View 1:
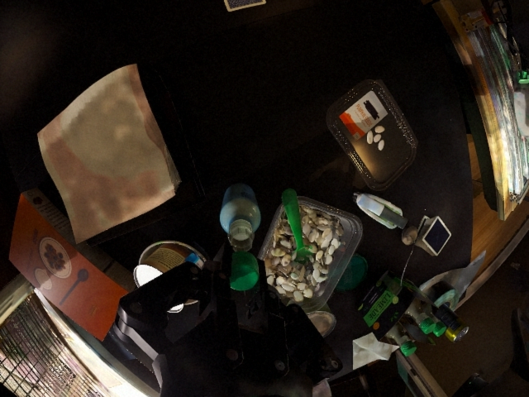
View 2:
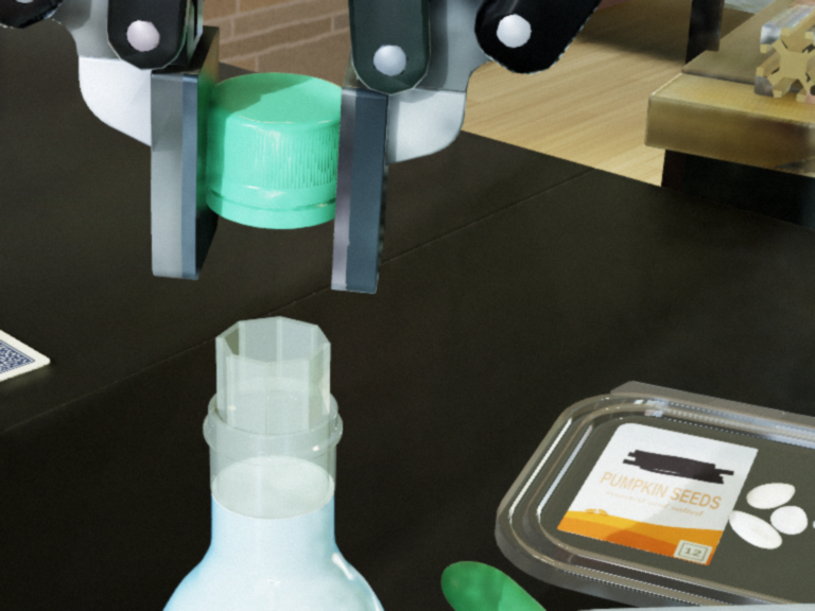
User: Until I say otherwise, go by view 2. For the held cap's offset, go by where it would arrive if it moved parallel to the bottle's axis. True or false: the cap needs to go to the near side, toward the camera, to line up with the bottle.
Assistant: False
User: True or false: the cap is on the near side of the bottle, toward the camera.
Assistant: True
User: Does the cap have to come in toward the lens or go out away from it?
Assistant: out
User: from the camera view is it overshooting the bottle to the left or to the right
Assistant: to the right
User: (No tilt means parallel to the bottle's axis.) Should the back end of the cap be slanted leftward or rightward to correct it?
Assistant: It should be slanted leftward.
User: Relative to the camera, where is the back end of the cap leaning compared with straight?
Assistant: Toward the camera
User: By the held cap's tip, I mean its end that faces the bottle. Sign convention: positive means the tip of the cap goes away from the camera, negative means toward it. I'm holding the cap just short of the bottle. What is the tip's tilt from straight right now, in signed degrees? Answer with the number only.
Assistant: 4
